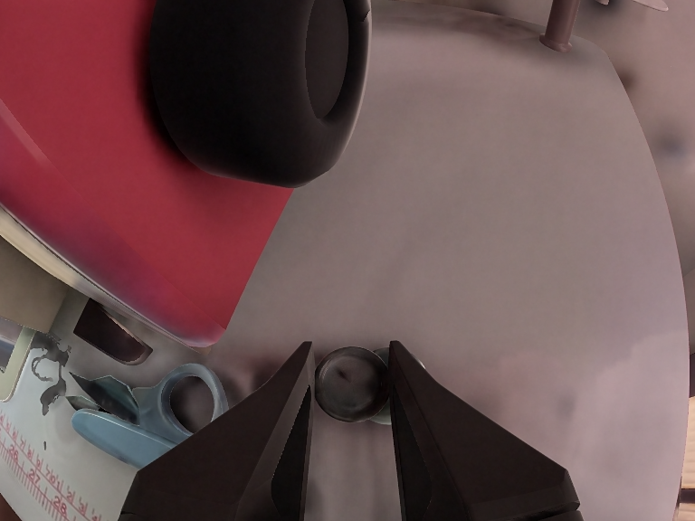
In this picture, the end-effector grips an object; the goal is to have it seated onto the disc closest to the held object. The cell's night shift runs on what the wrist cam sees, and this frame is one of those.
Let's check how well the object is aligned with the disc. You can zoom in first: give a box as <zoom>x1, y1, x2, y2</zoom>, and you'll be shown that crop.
<zoom>240, 280, 460, 500</zoom>
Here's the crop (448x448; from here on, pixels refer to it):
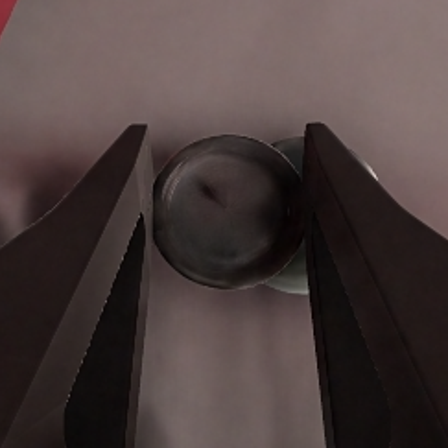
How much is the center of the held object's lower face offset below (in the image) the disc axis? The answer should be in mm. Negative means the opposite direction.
1.0
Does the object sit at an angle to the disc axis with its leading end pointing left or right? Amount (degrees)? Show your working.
Leading end at [228, 212]
10 mm back along its center line: [227, 203]
If it were straight, that would be at [223, 203]
The difference has a component of 4.4 px right
At about 6.39 px/mm, that's 4.4 / 6.39 = 0.7 mm
Its upper end leans asin(0.7 / 10) = 4° that way, so its leading end points left
Answer: Left, 4°
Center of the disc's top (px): [305, 212]
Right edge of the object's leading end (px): [307, 211]
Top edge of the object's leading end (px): [228, 137]
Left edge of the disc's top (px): [224, 215]
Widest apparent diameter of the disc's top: 161 px
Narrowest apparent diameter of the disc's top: 154 px
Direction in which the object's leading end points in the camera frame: [0.02, 0.48, 0.87]
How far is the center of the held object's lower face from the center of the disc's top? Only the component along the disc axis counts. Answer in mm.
Hard to tell when looking along the axis: roughly 2 to 16 mm. A side view would help.
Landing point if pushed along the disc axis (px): [232, 220]
